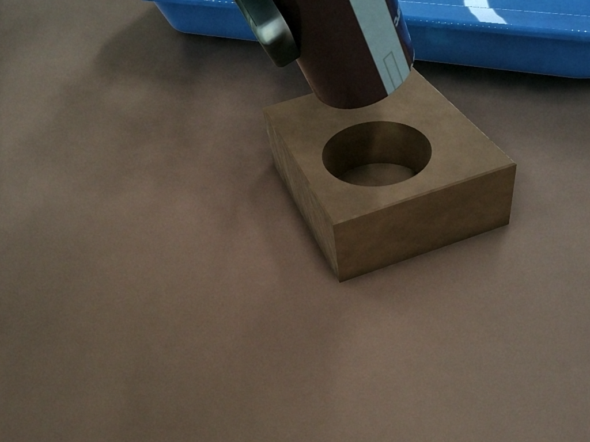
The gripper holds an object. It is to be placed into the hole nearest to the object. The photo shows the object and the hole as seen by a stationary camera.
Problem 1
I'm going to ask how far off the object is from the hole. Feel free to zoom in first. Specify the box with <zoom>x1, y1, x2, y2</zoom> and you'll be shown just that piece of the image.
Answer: <zoom>260, 0, 590, 330</zoom>
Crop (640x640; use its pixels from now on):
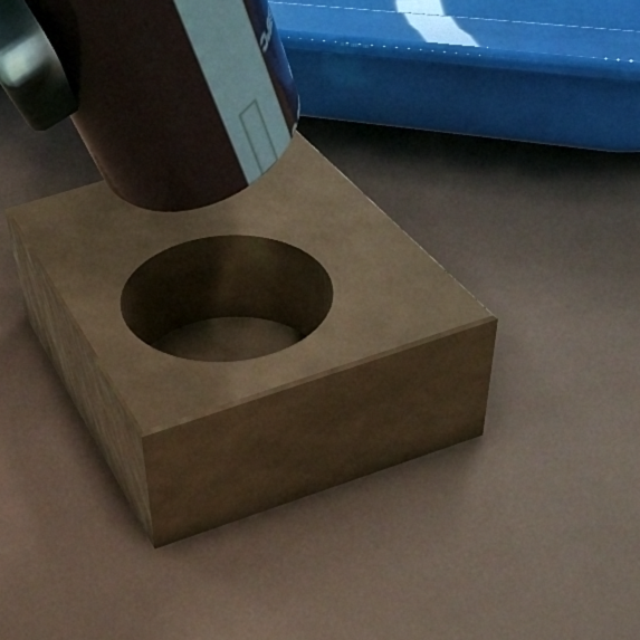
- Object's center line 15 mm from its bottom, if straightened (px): [193, 37]
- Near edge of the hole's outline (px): [229, 361]
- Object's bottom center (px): [199, 135]
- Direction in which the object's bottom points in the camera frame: [0.38, 0.52, 0.76]

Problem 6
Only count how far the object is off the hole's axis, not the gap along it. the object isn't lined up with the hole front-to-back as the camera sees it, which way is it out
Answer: back, away from the camera

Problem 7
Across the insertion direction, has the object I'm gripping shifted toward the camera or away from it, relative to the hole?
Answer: It has shifted away from the camera.
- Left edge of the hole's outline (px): [120, 302]
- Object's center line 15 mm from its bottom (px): [165, 58]

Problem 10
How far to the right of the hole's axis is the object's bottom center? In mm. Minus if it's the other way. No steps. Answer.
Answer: -3

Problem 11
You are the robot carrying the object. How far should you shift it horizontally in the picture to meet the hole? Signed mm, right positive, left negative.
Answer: +3 mm
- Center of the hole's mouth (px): [225, 294]
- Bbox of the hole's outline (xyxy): [121, 235, 333, 362]
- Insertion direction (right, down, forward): [0.13, 0.74, 0.67]
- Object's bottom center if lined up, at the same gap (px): [217, 146]

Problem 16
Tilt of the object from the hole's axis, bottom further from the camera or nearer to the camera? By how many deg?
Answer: 14° further
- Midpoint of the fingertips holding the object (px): [164, 27]

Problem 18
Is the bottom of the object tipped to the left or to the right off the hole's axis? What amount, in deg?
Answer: 15° right
